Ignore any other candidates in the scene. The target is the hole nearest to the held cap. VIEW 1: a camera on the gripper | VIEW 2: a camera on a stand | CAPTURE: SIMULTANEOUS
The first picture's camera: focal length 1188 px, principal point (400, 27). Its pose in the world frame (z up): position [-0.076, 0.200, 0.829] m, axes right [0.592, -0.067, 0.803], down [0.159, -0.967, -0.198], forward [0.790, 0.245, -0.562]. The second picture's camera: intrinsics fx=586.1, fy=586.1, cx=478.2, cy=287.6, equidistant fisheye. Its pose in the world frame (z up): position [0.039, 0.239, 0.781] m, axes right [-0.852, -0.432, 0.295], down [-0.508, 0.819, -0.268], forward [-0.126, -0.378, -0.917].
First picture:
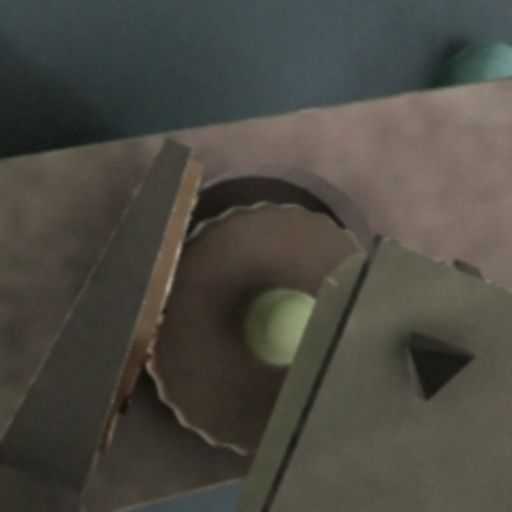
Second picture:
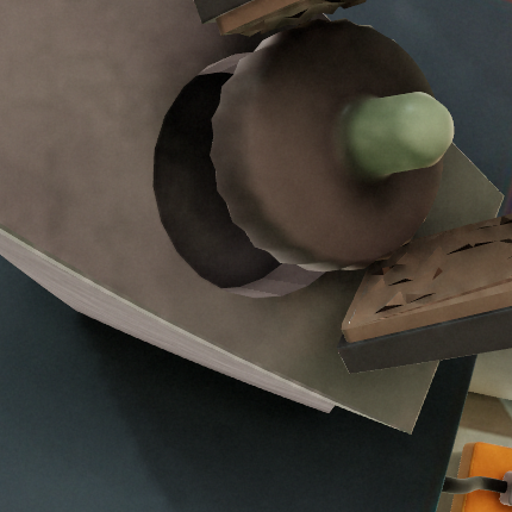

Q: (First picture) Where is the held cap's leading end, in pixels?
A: (263, 325)
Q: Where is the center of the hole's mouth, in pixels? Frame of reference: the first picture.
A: (270, 282)
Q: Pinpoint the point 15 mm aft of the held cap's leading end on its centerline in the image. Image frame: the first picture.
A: (282, 326)
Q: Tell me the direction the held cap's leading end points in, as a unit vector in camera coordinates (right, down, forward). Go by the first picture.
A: [-0.28, 0.23, 0.93]
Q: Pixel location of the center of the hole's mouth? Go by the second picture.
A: (270, 173)
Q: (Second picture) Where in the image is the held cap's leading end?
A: (318, 148)
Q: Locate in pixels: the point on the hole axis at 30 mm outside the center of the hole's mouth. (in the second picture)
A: (407, 156)
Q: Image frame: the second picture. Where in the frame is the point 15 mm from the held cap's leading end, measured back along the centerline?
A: (384, 135)
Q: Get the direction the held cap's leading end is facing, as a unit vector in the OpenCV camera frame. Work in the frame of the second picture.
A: [-0.76, -0.07, 0.64]
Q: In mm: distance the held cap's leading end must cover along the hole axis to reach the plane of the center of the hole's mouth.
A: 4.4 mm
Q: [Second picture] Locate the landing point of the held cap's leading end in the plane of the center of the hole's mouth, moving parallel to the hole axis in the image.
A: (302, 150)
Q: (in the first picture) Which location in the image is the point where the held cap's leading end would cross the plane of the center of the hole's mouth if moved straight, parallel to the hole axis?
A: (258, 325)
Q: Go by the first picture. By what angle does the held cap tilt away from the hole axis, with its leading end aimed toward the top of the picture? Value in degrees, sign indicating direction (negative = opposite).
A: 1
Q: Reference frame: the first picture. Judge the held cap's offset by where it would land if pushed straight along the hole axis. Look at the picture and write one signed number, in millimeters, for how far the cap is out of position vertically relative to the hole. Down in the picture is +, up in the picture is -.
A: +6.4 mm
